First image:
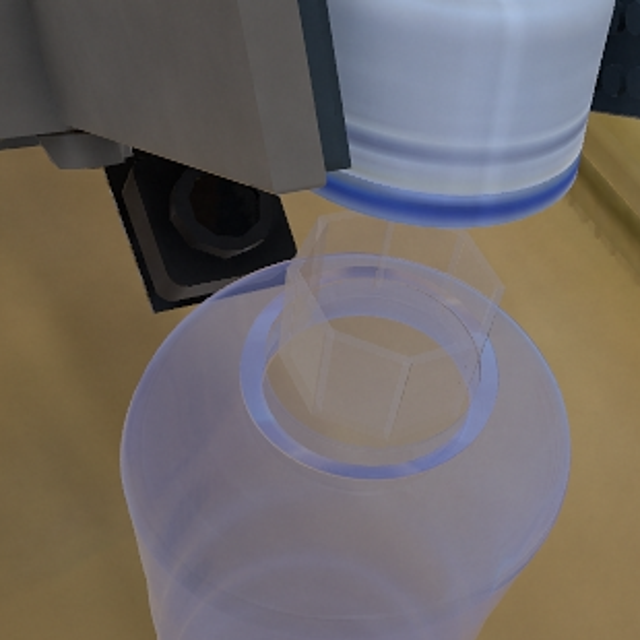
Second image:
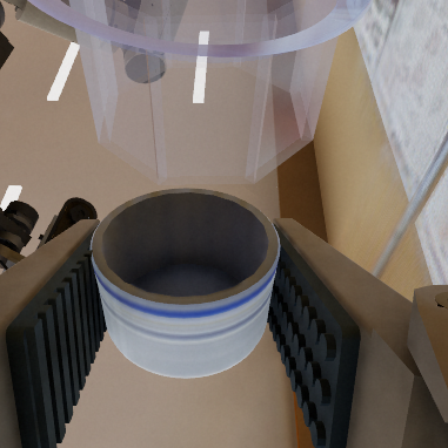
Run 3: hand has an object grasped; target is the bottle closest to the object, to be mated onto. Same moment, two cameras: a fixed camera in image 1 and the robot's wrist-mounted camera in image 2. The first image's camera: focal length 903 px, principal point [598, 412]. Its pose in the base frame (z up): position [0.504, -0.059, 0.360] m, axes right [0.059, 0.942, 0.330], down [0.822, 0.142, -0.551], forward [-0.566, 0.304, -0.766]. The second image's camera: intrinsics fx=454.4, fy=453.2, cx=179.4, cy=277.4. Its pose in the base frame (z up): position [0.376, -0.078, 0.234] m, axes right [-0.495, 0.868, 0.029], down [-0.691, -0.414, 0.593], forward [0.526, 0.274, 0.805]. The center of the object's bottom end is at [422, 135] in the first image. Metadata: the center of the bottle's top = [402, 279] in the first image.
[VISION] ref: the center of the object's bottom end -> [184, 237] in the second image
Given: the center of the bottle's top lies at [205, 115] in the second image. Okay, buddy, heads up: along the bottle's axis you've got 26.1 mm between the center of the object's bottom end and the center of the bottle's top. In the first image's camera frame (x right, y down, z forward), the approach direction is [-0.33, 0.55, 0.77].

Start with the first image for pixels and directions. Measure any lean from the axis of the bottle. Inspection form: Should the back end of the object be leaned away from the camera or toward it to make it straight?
The back end should be leaned 8° toward the camera.
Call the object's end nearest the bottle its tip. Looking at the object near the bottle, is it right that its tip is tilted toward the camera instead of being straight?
Yes
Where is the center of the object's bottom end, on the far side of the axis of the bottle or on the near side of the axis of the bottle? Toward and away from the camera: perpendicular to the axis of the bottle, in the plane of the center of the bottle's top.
Near side
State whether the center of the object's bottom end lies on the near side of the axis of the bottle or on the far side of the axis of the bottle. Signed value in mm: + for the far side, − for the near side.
-3.4
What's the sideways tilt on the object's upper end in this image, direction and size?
Left, 6°
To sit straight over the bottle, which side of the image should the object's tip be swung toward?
Left
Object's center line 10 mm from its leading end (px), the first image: [431, 45]
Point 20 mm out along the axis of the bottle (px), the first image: [430, 163]
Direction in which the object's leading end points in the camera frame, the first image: [-0.23, 0.68, 0.69]
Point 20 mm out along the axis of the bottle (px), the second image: [203, 221]
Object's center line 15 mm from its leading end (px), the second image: [185, 296]
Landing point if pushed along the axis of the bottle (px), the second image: [180, 107]
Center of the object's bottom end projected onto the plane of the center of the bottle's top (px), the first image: [386, 294]
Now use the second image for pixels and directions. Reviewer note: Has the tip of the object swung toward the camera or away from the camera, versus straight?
The tip has swung 11° away from the camera.
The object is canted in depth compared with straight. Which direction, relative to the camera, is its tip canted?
Away from the camera
